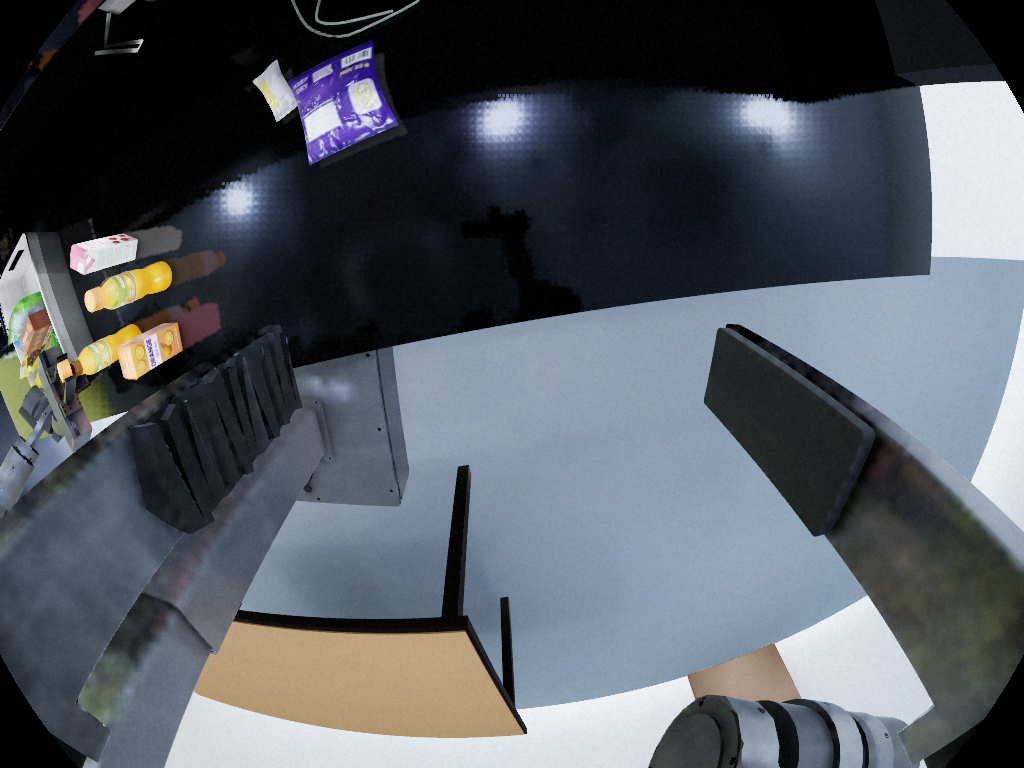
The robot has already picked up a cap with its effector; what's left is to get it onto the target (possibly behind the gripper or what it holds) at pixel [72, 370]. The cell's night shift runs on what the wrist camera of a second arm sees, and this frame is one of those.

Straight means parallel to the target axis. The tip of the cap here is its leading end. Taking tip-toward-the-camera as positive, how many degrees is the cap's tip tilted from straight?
17 degrees

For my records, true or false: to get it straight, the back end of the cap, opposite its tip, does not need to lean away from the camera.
True

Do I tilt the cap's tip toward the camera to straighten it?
No.

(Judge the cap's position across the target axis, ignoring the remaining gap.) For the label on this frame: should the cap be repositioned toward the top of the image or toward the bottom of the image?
Bottom

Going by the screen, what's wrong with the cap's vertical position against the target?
It's high

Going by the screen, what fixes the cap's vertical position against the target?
Bring it lower
